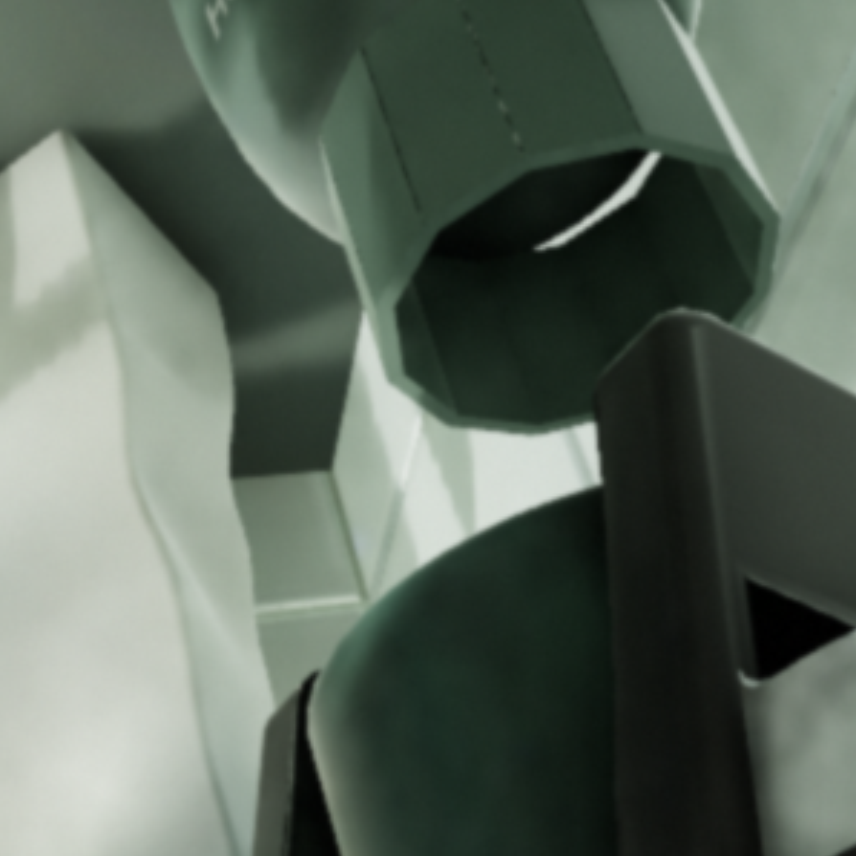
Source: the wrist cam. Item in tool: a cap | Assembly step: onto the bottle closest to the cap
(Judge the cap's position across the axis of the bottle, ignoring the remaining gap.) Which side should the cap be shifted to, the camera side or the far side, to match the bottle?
The far side, 4.6 mm.
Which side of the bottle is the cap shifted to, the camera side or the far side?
The camera side, 4.6 mm.
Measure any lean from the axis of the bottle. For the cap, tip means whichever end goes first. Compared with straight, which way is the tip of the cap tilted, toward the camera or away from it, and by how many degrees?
Toward the camera, 6.2°
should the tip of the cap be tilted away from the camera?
yes
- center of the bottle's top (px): (581, 300)
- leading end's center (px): (568, 615)
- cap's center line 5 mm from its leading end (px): (592, 680)
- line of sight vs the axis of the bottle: 50.3°
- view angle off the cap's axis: 66.4°
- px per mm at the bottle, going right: 12.8
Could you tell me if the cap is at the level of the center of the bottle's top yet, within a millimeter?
no
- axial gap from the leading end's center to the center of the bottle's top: 28.6 mm
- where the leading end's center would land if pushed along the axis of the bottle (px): (457, 306)
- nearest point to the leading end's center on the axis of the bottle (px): (704, 598)
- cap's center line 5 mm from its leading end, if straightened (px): (590, 677)
